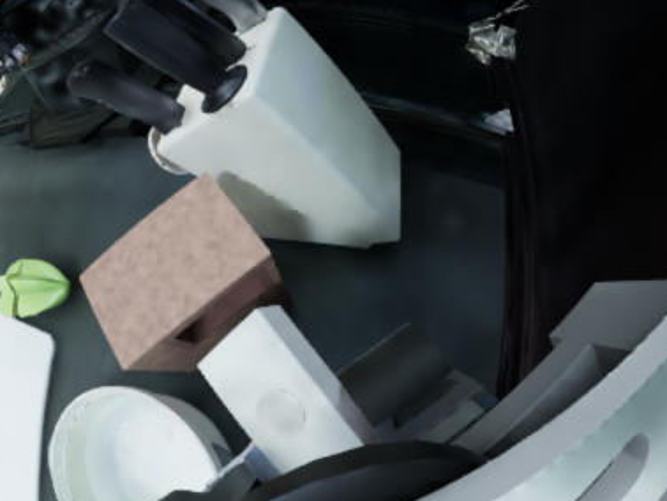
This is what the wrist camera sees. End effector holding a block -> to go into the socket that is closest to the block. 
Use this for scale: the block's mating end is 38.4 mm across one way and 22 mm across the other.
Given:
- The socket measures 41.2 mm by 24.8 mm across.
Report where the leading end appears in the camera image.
(237, 334)
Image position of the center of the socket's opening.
(222, 312)
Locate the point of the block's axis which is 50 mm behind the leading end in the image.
(311, 429)
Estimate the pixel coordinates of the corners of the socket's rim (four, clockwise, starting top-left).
(173, 338), (255, 274), (266, 289), (196, 343)
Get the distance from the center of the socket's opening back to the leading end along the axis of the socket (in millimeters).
11 mm
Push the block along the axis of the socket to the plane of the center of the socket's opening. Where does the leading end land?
(223, 314)
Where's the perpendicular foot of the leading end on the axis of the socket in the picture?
(236, 333)
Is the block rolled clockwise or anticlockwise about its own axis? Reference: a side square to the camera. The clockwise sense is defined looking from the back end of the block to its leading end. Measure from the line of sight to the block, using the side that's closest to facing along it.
Anticlockwise
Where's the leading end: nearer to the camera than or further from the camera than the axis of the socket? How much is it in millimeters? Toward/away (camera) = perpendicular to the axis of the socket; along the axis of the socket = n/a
Hard to tell from this view: somewhere between 5 mm nearer and 6 mm further. I'd look again from closer, or from another side.
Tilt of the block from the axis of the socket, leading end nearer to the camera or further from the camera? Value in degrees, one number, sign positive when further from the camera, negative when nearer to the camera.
-1
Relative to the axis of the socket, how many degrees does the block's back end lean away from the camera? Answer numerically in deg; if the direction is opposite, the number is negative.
1
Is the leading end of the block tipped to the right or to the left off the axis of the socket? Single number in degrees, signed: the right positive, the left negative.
-1
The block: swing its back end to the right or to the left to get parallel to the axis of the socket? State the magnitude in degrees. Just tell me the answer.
Left, 1 deg
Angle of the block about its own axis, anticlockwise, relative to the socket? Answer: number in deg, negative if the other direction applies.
21
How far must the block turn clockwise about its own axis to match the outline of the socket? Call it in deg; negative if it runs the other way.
21
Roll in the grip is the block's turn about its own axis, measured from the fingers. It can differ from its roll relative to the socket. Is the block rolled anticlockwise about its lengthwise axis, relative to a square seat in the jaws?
Yes
